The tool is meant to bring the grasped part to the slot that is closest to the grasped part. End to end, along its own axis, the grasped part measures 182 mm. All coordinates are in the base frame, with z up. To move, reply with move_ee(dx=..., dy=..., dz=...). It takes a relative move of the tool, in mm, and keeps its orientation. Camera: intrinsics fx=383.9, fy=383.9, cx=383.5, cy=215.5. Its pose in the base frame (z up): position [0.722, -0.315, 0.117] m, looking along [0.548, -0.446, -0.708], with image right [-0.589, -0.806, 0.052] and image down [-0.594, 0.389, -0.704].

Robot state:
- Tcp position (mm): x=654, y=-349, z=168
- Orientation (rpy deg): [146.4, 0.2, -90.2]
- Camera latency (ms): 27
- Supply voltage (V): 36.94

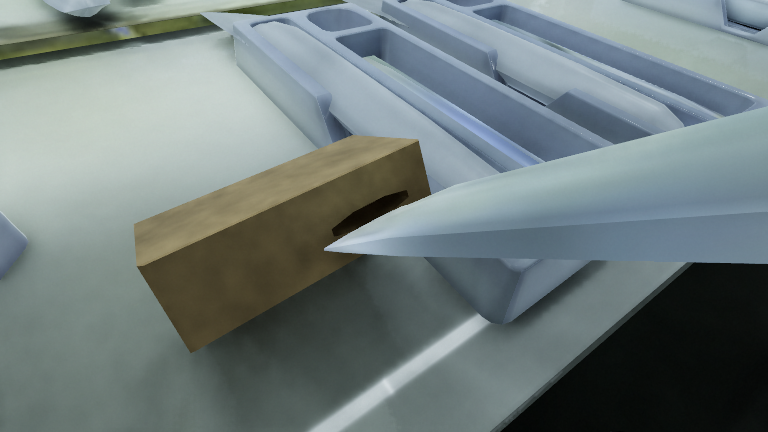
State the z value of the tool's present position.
168
